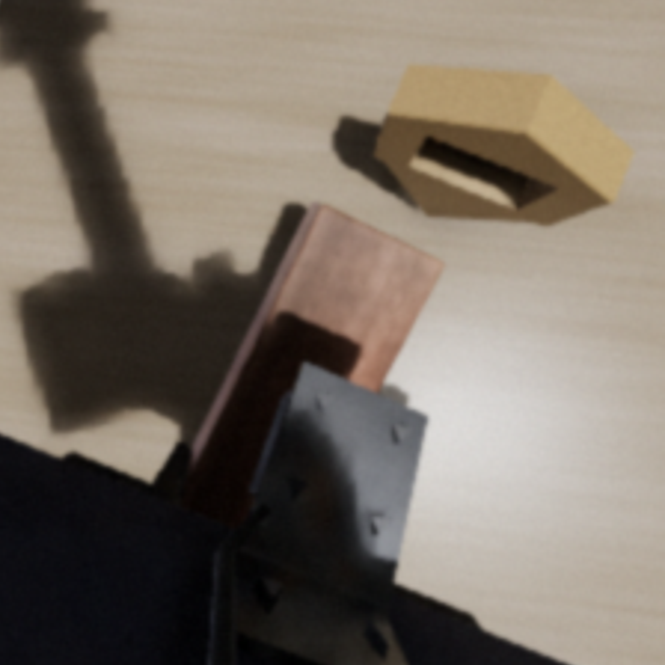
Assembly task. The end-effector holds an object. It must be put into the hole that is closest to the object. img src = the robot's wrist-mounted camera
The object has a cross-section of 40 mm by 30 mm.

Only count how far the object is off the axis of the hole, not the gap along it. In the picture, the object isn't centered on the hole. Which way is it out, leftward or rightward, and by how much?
Leftward, 22.5 mm

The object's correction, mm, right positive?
22.5 mm

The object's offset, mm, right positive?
-22.5 mm

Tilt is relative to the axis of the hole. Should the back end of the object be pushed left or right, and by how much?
Right, 4°

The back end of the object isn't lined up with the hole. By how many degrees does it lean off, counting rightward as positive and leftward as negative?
-4°

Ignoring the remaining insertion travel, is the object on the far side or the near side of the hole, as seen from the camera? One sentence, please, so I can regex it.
It is on the near side.

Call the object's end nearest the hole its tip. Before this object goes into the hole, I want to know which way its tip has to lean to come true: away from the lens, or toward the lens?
Away from the lens

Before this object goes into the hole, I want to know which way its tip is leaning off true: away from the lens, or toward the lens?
Toward the lens
